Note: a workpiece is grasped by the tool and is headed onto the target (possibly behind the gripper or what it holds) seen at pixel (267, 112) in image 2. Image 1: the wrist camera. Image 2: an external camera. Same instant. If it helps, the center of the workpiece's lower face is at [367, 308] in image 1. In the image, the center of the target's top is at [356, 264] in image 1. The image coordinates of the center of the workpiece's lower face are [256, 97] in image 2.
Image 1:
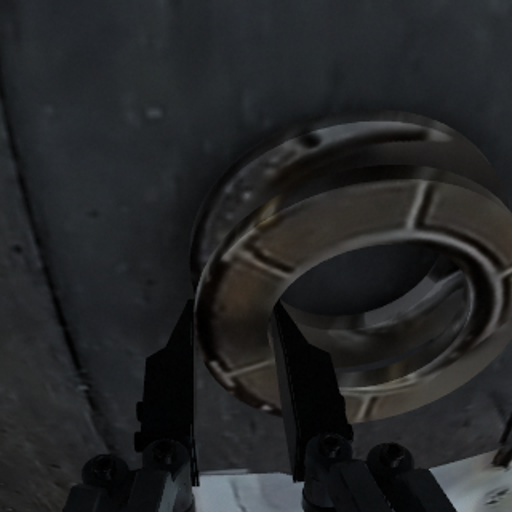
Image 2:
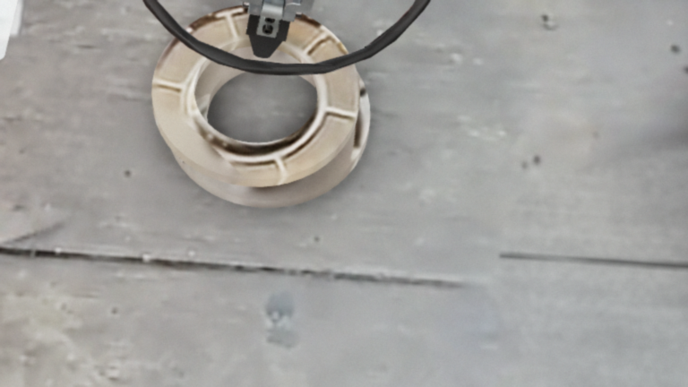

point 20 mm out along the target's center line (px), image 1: [370, 309]
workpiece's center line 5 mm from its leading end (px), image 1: [370, 319]
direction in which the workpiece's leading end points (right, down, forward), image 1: [-0.16, -0.46, 0.88]
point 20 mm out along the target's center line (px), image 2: [267, 90]
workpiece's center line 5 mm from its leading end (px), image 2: [256, 92]
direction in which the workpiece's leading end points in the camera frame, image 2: [-0.04, 0.51, 0.86]
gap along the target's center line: 14 mm
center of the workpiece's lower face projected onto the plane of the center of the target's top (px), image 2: [256, 112]
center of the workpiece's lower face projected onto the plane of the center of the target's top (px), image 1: [358, 277]

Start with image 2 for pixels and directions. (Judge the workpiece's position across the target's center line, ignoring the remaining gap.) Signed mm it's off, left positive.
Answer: 6 mm

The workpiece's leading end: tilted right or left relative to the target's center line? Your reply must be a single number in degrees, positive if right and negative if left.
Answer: -1

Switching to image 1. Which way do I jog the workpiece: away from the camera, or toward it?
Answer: toward

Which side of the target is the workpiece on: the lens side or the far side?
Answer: the far side
